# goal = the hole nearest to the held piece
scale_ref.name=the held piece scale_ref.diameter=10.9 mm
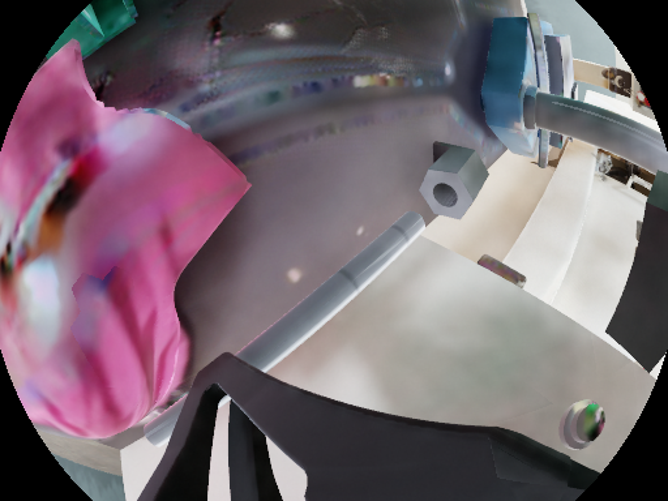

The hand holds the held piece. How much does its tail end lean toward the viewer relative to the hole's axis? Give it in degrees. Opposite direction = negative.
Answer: -1

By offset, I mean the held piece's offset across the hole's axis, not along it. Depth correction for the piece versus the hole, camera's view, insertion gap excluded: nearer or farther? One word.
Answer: farther

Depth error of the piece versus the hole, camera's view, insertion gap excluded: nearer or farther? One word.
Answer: nearer

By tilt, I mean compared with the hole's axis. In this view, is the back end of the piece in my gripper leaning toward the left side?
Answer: Yes

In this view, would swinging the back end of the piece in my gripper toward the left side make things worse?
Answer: Yes

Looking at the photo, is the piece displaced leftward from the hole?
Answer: Yes

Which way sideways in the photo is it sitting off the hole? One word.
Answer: left

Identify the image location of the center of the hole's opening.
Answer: (445, 195)

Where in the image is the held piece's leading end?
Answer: (415, 220)

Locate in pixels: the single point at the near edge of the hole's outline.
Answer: (451, 187)

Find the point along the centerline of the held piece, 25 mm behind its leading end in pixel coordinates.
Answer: (377, 255)

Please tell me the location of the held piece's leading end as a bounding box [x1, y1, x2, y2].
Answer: [405, 209, 426, 231]

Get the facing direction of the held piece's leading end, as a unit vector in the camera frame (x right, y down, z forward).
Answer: [0.73, -0.58, 0.35]

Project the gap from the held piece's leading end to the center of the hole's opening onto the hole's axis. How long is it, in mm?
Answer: 29.8 mm

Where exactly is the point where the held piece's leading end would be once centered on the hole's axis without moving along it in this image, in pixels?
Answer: (417, 229)

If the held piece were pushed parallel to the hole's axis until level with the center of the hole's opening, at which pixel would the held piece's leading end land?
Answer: (443, 187)
